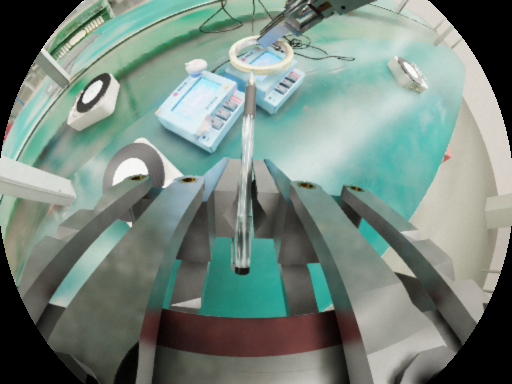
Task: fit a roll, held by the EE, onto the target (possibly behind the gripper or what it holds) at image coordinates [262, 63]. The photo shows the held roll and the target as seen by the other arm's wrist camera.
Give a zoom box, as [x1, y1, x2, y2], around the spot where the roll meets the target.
[210, 20, 350, 160]
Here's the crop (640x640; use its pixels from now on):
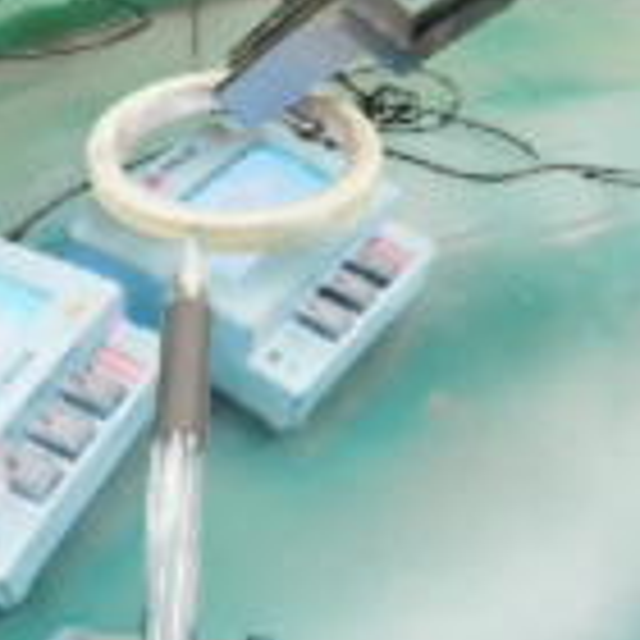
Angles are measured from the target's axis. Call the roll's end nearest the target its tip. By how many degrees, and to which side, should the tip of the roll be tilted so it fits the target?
7° to the left
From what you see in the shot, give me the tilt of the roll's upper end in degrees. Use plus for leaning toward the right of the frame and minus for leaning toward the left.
-7°
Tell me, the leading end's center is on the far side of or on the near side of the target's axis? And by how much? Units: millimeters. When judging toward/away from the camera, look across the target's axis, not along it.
Unclear from this view: probably between 5.0 mm to the near side and 7.0 mm to the far side. A closer look or another angle would help.
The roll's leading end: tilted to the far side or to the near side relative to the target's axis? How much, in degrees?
1° to the far side
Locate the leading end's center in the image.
(233,165)
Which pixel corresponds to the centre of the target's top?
(241,200)
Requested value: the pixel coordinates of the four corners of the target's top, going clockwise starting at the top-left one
(60,232), (232,106), (402,187), (252,329)
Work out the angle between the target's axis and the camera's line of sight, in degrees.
50
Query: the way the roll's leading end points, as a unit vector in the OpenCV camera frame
[0.04, 0.15, 0.99]
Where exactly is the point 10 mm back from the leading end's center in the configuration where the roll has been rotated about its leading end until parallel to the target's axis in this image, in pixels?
(236,143)
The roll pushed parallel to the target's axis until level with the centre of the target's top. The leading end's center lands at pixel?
(229,195)
